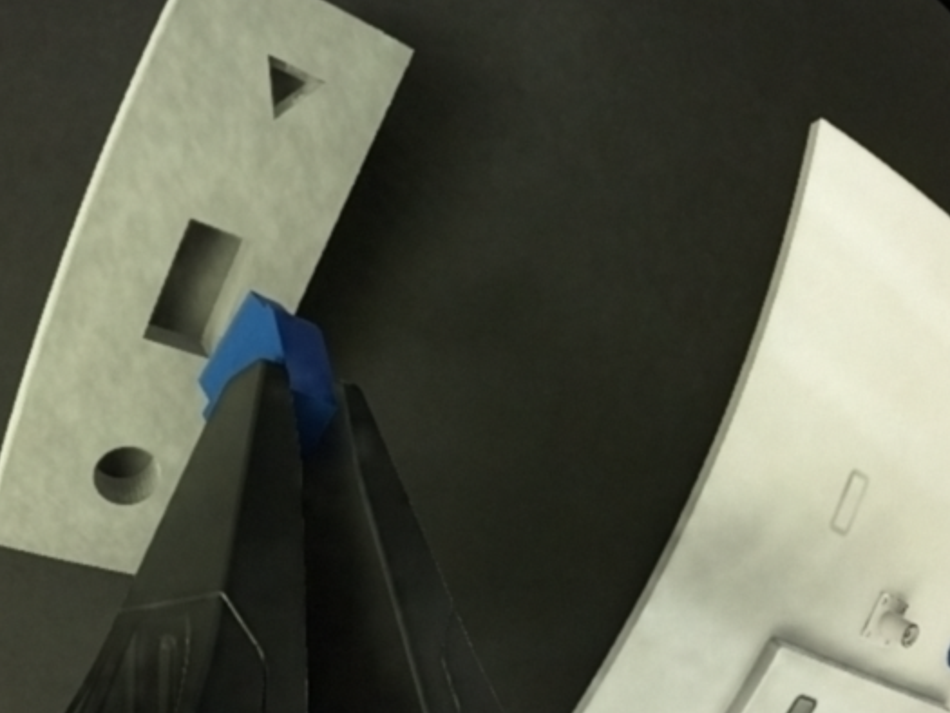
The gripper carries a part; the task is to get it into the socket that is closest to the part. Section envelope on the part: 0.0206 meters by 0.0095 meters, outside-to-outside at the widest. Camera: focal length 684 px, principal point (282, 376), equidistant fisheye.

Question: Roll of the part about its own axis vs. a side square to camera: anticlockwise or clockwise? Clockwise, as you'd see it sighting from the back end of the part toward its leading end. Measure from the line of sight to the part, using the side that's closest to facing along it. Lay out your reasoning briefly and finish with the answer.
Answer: Across its leading end, its midline runs from (213, 386) to (266, 297)
Square to the camera, that would run from (195, 373) to (282, 311)
So it's rolled about 28° anticlockwise
Final answer: anticlockwise

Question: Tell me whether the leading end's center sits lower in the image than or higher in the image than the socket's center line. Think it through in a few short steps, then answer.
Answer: Leading end at (239, 342), socket at (200, 291)
Gap along the axis ≈ 28.8 mm
Pushed straight in, it lands at (206, 294)
Its miss has a component of 4.1 px toward the bottom of the picture
Scale that way ≈ 4.66 px/mm
Offset = 4.1 / 4.66 = 0.9 mm
Final answer: lower

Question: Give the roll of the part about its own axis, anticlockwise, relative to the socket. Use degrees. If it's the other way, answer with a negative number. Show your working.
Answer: Across its leading end, its midline runs from (213, 386) to (266, 297)
Matched to the socket, that would run from (218, 387) to (261, 295)
So it's rolled about 6° clockwise
Final answer: -6

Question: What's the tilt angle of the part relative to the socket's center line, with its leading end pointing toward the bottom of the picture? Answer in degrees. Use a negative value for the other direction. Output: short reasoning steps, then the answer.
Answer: Leading end at (239, 342)
20 mm back along its center line: (283, 404)
If it were straight, that would be at (272, 391)
The difference has a component of 15.5 px toward the bottom of the picture
At about 6.32 px/mm, that's 15.5 / 6.32 = 2.5 mm
Its back end leans asin(2.5 / 20) = 7° that way, so its leading end points toward the top of the picture
Final answer: -7

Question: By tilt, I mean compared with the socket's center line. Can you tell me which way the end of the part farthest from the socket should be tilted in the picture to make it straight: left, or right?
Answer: Left

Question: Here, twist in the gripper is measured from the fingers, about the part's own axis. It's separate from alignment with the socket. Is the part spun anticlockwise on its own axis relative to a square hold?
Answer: no
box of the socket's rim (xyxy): [142, 218, 259, 359]
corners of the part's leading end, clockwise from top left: (250, 290), (281, 304), (229, 392), (197, 380)
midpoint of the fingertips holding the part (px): (282, 380)
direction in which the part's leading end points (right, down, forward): [-0.37, -0.49, 0.79]
